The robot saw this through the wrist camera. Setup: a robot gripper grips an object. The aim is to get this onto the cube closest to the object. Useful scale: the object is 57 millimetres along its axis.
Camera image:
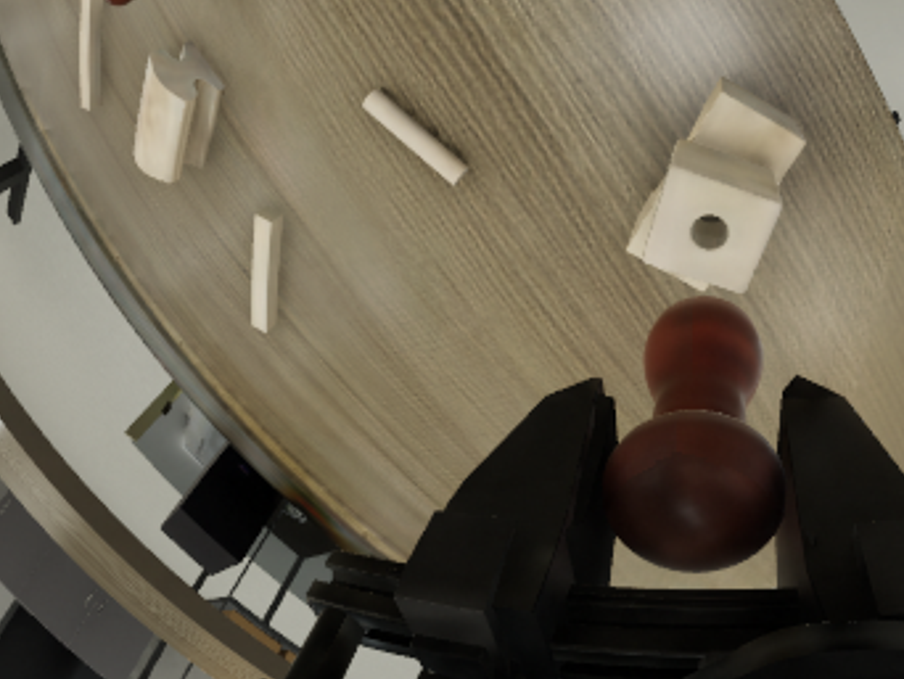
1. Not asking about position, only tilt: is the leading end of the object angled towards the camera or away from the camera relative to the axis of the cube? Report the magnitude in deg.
6° away
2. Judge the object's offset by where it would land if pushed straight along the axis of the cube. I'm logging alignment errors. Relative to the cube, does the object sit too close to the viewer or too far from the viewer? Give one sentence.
It sits too far from the viewer.
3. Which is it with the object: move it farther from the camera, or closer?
Move it closer to the camera, 10.9 mm.
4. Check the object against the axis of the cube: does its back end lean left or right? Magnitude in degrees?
0°
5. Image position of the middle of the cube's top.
[709, 234]
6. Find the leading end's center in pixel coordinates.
[704, 344]
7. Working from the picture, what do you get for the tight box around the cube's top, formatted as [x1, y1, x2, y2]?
[637, 165, 785, 297]
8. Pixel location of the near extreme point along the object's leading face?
[707, 293]
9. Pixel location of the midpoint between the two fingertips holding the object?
[696, 432]
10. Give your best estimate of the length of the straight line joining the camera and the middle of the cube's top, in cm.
15.1 cm
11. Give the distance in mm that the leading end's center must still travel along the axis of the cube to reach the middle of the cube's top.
33.6 mm
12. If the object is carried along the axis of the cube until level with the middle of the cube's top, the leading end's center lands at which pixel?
[708, 271]
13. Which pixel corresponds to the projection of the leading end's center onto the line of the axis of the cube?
[705, 301]
